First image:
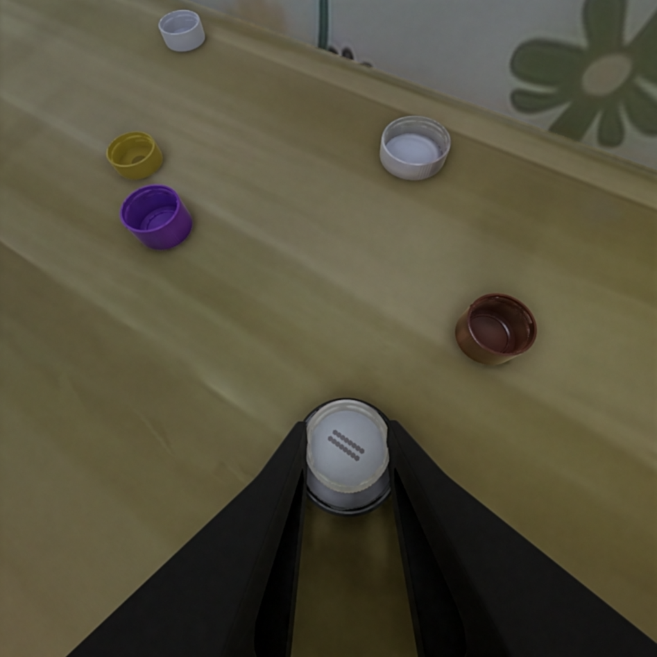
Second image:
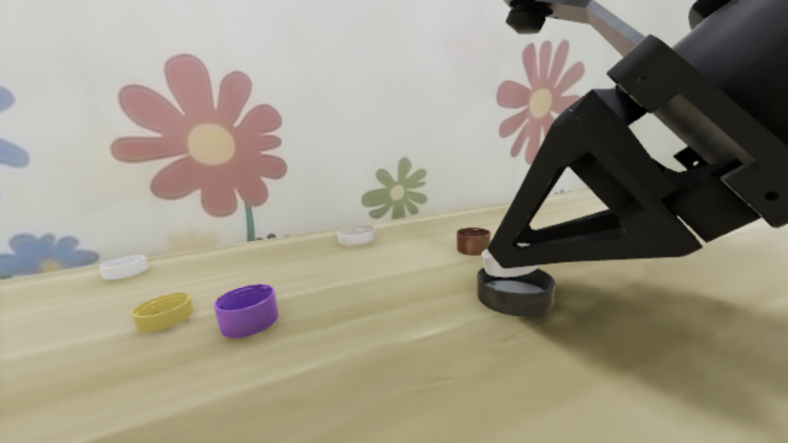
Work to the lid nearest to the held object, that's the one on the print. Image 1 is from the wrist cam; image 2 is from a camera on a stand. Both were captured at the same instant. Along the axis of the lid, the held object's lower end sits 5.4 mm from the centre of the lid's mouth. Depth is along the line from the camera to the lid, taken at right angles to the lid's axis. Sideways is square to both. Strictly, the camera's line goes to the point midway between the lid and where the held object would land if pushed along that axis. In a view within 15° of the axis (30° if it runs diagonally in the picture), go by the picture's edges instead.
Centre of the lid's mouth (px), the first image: [346, 453]
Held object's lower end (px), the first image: [346, 448]
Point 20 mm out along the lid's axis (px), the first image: [348, 455]
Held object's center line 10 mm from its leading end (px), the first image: [347, 442]
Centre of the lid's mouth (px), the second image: [514, 276]
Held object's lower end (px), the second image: [510, 268]
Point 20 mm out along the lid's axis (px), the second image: [515, 245]
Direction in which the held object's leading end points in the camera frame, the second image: [0.23, 0.96, 0.14]
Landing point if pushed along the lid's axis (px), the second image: [510, 276]
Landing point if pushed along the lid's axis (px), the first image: [346, 448]

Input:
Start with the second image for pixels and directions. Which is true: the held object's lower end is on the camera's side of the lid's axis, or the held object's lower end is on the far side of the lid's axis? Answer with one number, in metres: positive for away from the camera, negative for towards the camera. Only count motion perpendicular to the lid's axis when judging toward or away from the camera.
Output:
0.000

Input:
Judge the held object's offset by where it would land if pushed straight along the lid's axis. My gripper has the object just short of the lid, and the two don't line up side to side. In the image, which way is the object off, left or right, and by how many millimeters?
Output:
Left, 2 mm

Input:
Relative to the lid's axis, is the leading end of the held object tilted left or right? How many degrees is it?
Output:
Right, 11°

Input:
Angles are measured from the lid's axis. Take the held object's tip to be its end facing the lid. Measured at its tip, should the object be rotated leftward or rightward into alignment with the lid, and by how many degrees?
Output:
Leftward, 11°

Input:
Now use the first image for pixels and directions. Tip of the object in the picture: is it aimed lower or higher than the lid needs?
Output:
lower
